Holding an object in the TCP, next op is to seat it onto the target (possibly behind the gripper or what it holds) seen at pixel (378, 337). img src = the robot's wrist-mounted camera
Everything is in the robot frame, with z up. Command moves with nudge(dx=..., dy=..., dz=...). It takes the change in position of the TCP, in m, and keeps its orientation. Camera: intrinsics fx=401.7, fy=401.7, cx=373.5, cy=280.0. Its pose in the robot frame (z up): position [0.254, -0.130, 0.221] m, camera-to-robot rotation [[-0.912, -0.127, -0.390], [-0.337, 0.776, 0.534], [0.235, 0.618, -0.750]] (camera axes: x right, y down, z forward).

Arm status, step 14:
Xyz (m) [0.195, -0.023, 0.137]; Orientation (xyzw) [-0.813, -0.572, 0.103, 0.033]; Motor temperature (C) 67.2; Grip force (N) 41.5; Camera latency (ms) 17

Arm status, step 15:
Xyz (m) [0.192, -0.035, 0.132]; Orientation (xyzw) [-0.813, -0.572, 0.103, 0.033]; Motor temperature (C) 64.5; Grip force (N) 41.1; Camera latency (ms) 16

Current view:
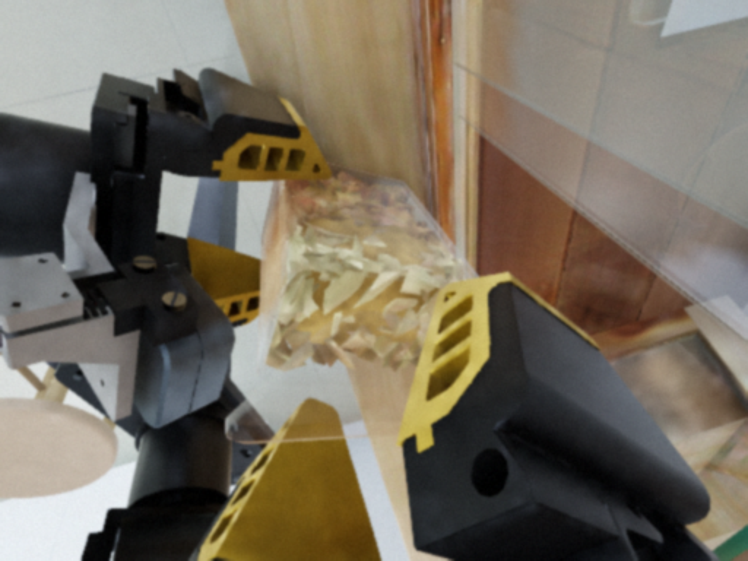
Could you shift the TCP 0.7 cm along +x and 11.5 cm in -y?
nudge(dx=0.007, dy=-0.115, dz=0.000)
